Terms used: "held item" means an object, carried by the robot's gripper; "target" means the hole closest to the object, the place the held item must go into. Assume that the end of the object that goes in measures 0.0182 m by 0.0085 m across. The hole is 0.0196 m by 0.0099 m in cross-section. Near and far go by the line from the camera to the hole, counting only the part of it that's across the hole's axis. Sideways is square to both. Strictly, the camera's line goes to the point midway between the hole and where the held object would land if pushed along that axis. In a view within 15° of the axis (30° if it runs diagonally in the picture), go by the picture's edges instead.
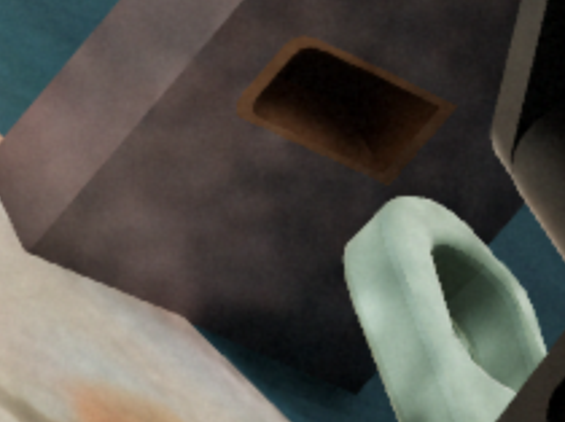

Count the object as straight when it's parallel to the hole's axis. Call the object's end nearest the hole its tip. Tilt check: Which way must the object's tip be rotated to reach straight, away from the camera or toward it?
The tip must be rotated 3° away from the camera.

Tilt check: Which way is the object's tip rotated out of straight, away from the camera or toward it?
The tip is rotated 3° toward the camera.

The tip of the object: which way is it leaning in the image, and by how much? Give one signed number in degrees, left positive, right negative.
-3°
